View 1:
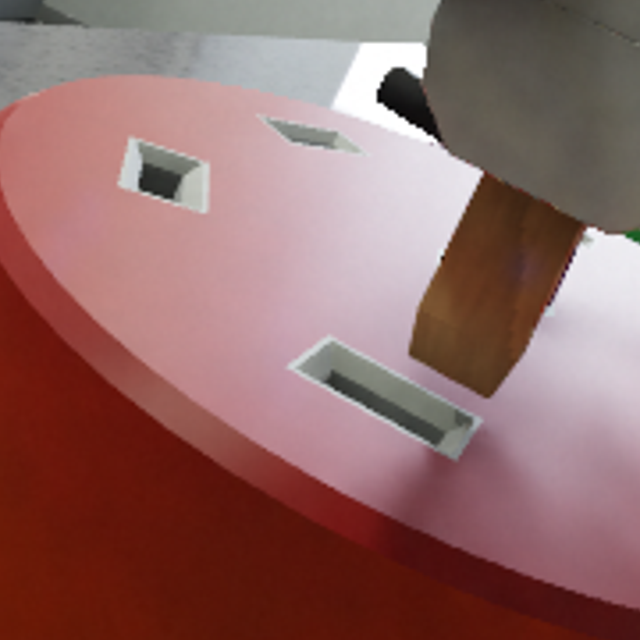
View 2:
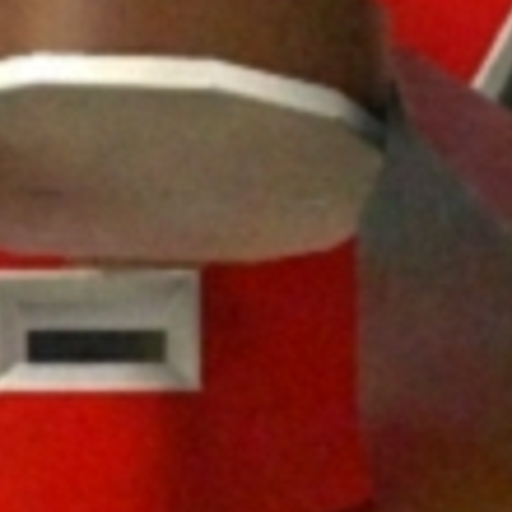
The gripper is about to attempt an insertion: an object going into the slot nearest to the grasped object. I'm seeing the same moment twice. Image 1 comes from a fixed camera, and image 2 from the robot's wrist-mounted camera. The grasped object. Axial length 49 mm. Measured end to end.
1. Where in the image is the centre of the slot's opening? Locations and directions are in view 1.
(388, 394)

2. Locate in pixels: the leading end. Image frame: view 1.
(449, 376)

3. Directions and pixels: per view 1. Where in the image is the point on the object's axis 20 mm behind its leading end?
(559, 147)

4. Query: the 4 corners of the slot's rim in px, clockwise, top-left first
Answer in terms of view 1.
(304, 369), (335, 345), (467, 418), (446, 448)

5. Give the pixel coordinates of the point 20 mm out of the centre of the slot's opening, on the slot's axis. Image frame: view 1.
(503, 157)

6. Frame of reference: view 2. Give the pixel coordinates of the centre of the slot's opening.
(93, 329)

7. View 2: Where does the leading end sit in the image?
(139, 258)

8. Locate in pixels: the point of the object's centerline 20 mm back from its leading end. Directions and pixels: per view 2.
(135, 175)

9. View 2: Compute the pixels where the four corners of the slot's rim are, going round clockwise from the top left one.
(2, 286), (182, 284), (184, 373), (2, 375)

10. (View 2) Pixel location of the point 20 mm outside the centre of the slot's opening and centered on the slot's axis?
(88, 289)

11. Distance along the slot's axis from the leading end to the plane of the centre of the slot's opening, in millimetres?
1.6 mm

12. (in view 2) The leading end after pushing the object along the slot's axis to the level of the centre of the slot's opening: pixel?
(139, 262)

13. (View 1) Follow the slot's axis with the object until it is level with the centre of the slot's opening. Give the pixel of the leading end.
(440, 394)

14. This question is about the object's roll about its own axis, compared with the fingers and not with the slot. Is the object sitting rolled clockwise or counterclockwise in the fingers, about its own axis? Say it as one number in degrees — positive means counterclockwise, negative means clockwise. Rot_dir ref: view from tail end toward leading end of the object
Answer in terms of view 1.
1

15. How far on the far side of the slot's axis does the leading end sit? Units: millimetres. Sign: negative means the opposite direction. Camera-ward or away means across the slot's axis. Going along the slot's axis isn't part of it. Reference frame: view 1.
4.0

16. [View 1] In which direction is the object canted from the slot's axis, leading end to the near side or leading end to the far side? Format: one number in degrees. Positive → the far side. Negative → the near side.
-6

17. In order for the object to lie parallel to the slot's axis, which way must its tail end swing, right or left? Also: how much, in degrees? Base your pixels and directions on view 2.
1° right
